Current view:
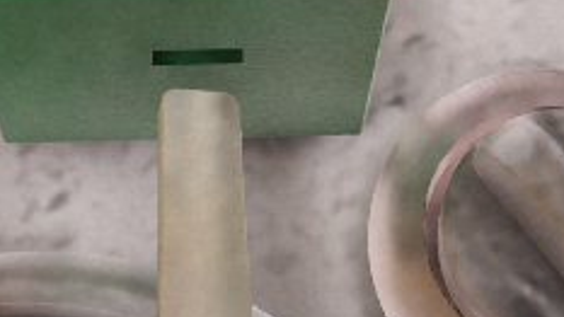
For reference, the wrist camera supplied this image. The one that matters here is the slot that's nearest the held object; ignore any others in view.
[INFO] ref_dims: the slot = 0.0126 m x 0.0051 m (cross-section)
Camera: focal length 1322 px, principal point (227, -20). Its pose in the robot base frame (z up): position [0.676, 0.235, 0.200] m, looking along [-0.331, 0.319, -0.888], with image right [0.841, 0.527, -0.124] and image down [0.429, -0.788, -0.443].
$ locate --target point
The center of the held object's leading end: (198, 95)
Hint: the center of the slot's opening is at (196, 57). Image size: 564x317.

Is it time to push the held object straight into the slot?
Not yet. Swing the held object's rear end 5 deg farther from the camera, pivoting on its leading end. Roll it 10 deg counterclockwise, as seen from its rear end. Shift the held object 2.4 mm farther from the camera. Then guide it straight in.
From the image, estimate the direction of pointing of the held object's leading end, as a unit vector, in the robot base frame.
[-0.55, 0.83, -0.08]
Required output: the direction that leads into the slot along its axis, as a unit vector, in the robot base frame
[-0.55, 0.84, 0.00]
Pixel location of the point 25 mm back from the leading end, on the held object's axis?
(199, 278)
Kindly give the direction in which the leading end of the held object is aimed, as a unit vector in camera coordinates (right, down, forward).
[-0.01, -0.85, 0.52]
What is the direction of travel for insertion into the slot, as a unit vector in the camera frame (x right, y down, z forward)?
[-0.02, -0.89, 0.45]
